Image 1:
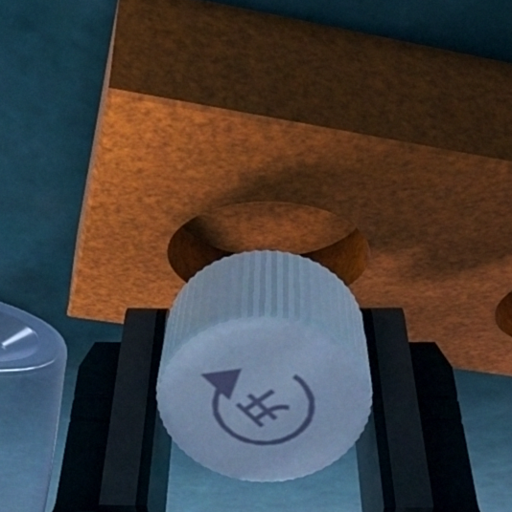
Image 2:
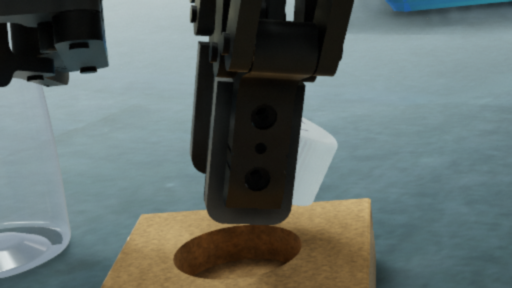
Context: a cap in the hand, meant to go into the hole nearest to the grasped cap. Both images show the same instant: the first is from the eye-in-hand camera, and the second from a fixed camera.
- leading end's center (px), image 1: (264, 335)
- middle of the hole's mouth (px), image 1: (267, 258)
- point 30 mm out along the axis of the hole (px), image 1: (265, 414)
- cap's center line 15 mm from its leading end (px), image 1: (263, 391)
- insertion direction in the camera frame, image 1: [0.04, -0.90, 0.44]
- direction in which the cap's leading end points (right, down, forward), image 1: [0.06, -0.55, 0.83]
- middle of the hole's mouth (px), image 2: (237, 250)
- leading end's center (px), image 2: (259, 179)
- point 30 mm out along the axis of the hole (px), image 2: (223, 149)
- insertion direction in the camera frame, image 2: [0.12, 0.94, 0.31]
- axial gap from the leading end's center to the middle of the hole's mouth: 20 mm
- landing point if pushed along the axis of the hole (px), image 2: (268, 244)
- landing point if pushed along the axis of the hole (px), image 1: (266, 232)

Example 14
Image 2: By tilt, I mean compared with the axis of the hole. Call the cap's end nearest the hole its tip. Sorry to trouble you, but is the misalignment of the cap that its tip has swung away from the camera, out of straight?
No

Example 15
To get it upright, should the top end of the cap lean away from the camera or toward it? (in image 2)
toward

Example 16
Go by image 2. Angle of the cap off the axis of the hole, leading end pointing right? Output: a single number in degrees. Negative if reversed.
-31

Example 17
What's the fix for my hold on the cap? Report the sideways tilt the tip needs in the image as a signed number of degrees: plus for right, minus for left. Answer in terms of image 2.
31°

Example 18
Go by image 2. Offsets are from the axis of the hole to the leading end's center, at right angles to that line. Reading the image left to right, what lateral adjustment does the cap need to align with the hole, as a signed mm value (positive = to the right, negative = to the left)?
-9 mm

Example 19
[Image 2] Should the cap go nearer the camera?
Yes

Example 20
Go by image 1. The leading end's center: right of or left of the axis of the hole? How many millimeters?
0 mm

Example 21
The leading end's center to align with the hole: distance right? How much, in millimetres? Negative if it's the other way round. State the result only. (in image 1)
0
